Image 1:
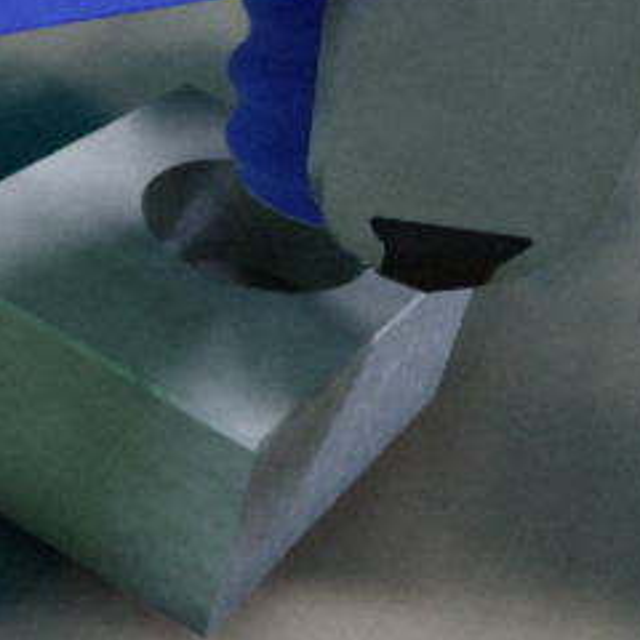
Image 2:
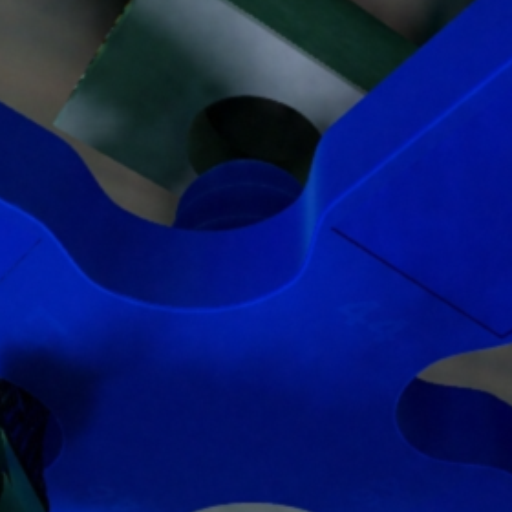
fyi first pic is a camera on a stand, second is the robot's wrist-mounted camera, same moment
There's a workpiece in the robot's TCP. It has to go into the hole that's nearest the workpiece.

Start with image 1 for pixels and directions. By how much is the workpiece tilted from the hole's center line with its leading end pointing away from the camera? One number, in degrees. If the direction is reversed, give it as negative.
-7
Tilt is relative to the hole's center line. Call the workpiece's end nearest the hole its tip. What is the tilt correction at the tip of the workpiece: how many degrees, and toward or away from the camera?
7° away from the camera
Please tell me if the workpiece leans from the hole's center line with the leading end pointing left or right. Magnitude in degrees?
right, 1°
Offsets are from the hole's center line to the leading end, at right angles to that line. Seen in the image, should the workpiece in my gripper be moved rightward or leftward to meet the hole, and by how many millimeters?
Leftward, 5.1 mm
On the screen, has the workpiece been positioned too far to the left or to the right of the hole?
It has been positioned too far to the right.
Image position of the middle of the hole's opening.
[260, 221]
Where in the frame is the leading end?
[325, 193]
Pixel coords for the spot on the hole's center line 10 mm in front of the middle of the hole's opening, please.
[284, 129]
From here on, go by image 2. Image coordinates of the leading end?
[250, 196]
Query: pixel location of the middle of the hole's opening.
[256, 154]
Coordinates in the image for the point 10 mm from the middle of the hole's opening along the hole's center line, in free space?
[244, 196]
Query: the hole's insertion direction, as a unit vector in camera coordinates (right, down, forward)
[0.12, -0.64, 0.76]
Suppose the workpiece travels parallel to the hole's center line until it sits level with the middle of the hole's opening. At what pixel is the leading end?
[255, 178]
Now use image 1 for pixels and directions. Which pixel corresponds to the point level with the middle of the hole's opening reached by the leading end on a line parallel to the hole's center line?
[314, 232]
